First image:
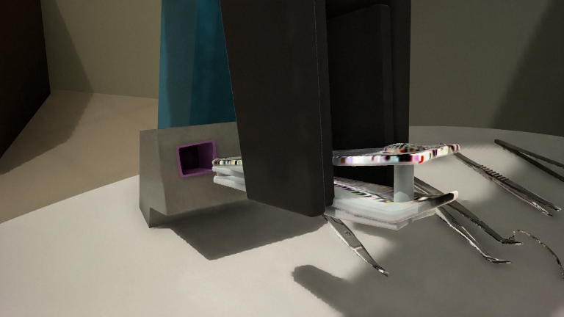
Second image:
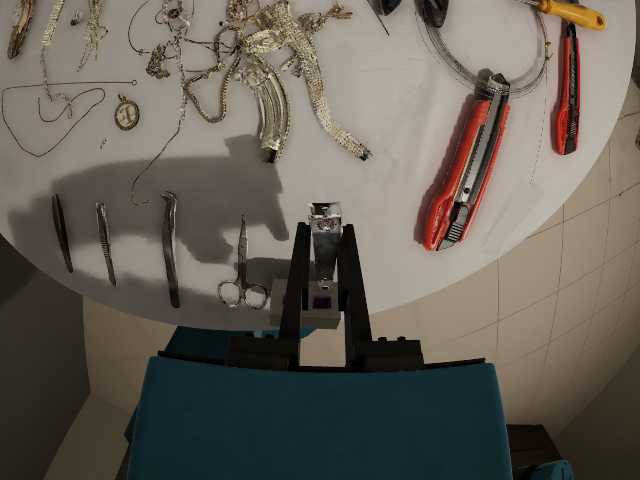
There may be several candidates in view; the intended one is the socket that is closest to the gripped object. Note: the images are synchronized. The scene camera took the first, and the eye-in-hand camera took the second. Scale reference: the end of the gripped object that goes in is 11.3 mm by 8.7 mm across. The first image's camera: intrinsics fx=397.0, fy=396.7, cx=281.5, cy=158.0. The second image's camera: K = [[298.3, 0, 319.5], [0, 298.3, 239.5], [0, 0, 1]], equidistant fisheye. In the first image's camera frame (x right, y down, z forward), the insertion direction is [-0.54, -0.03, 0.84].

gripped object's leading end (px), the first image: [219, 168]
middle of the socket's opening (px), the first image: [197, 158]
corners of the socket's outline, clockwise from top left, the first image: [178, 146], [212, 142], [215, 169], [181, 175]
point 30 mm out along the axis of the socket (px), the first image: [233, 161]
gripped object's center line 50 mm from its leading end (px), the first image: [328, 180]
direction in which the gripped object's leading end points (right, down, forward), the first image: [-0.62, -0.03, 0.78]
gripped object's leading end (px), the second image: [325, 286]
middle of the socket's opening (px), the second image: [322, 302]
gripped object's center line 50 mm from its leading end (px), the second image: [326, 240]
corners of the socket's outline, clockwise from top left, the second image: [313, 295], [331, 296], [331, 309], [313, 308]
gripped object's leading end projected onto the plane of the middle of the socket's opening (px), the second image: [322, 299]
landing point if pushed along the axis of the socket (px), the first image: [198, 165]
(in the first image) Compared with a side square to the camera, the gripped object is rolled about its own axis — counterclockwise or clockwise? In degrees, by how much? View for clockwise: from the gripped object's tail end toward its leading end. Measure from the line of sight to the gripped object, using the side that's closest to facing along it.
counterclockwise, 11 deg
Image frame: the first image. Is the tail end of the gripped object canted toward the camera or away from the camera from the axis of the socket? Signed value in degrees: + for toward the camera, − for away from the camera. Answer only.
-6
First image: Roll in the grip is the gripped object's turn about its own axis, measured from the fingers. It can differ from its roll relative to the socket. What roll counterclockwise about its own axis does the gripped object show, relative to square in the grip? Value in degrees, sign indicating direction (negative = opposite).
-2
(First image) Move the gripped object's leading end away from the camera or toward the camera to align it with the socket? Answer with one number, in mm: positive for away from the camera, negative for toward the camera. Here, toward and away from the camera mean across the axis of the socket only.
-0.6
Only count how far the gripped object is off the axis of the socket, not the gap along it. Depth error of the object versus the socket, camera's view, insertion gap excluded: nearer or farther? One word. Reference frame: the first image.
farther
